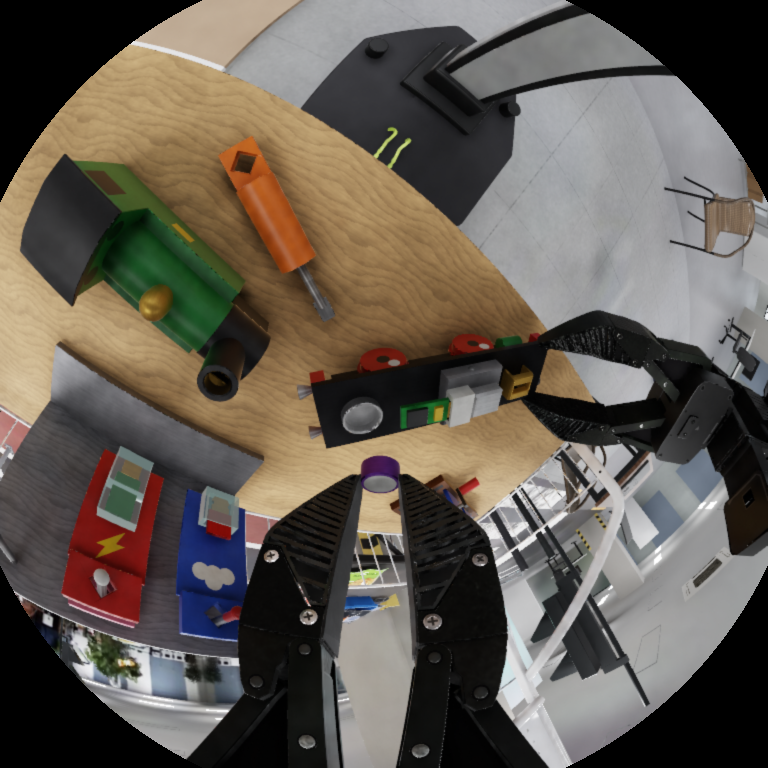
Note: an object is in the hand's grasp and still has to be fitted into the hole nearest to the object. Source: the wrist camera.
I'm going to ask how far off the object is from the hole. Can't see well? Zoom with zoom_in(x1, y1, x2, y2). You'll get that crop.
zoom_in(340, 380, 470, 510)
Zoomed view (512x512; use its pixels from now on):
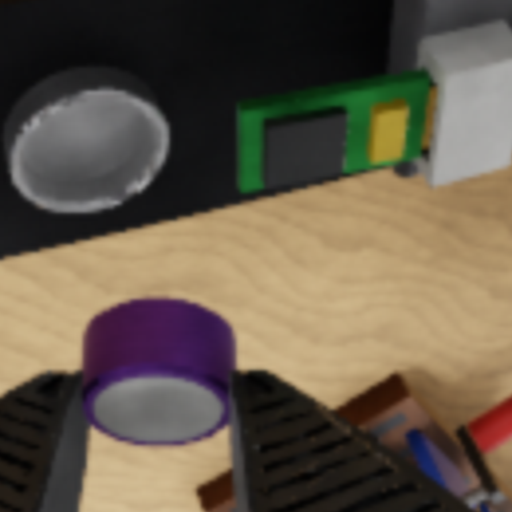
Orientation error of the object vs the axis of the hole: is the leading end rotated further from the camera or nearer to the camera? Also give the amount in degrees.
0 deg
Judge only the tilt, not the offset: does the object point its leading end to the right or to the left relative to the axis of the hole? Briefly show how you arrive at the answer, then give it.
Leading end at [159, 339]
10 mm back along its center line: [157, 411]
If it were straight, that would be at [183, 405]
The difference has a component of 25.6 px to the left
At about 8.9 px/mm, that's 25.6 / 8.9 = 2.9 mm
Its rear end leans asin(2.9 / 10) = 17° that way, so its leading end points to the right
Answer: right
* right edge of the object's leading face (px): [235, 331]
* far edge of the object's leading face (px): [173, 379]
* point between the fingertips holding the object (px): [159, 391]
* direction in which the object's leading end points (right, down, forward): [0.01, -0.63, 0.77]
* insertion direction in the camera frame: [-0.27, -0.57, 0.78]
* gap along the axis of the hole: 35.4 mm
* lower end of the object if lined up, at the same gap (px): [157, 349]
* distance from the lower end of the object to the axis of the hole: 2.0 mm
